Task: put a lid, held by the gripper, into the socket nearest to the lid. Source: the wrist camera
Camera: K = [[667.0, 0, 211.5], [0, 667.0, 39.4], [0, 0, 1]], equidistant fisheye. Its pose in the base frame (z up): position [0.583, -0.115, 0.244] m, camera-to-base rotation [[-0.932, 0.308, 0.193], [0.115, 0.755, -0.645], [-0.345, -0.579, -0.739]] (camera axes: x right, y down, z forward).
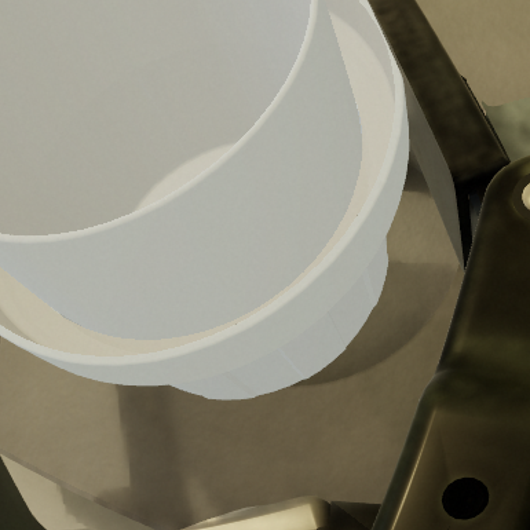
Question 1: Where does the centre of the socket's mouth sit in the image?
(299, 222)

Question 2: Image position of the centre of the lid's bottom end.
(241, 258)

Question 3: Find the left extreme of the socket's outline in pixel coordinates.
(148, 243)

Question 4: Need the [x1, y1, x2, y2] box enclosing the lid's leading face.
[107, 138, 387, 401]

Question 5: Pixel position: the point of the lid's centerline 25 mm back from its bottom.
(197, 196)

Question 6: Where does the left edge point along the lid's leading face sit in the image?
(108, 271)

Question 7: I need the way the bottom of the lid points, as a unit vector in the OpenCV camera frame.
[0.32, 0.67, 0.67]

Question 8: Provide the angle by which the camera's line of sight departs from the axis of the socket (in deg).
25°

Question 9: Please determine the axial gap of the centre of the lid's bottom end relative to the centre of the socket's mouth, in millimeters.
5.5 mm

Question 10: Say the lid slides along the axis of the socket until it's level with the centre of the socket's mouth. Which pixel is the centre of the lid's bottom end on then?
(249, 266)

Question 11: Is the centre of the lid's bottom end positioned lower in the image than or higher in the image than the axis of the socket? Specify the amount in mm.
lower, 8.1 mm

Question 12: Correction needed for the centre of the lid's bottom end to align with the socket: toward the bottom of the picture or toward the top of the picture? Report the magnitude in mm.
up, 8.1 mm

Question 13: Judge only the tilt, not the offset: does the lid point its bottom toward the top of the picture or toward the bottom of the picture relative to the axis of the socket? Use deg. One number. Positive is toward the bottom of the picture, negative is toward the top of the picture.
7

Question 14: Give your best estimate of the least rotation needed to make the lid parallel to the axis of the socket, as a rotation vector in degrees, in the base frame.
[-7, 2, 0]

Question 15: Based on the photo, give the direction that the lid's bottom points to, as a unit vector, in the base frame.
[0.03, 0.12, -0.99]

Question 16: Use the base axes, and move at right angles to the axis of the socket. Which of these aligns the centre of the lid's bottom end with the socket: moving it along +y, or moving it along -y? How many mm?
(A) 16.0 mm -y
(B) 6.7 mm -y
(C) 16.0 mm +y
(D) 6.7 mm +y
B

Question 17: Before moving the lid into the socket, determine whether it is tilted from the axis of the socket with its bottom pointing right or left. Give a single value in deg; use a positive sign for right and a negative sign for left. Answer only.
-1

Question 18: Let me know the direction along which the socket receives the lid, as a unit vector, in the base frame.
[0.00, 0.00, -1.00]
